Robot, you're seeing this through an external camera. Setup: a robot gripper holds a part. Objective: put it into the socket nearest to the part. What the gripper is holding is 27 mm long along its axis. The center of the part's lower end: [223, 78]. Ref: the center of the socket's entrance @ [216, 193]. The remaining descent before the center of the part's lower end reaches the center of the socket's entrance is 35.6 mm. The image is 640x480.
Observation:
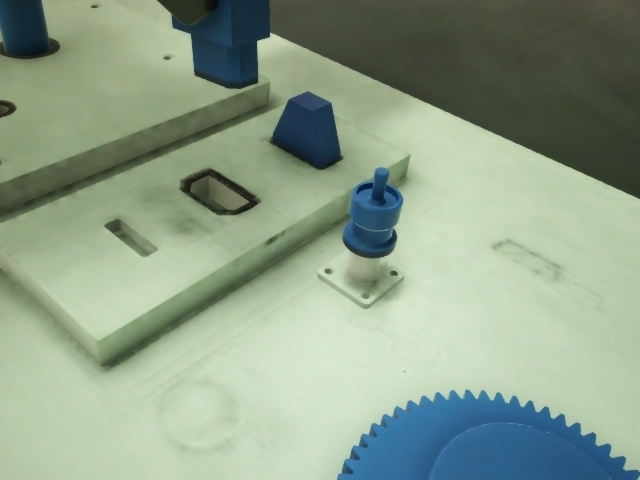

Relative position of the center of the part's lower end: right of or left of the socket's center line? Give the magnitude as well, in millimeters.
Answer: Right, 2.0 mm
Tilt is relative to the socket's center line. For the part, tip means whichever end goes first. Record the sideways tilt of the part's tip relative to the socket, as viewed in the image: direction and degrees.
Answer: Right, 3°
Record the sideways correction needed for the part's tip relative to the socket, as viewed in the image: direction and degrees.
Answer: Left, 3°
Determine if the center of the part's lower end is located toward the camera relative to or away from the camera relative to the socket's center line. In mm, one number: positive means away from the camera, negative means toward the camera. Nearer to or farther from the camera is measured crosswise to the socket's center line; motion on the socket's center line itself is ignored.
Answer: -2.1
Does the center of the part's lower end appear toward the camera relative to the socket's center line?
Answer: Yes
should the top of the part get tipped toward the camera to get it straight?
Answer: yes
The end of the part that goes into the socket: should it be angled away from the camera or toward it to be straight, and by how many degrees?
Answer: Away from the camera, 5°
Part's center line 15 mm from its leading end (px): [219, 14]
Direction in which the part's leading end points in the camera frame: [-0.03, 0.83, 0.56]
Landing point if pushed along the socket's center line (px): [223, 197]
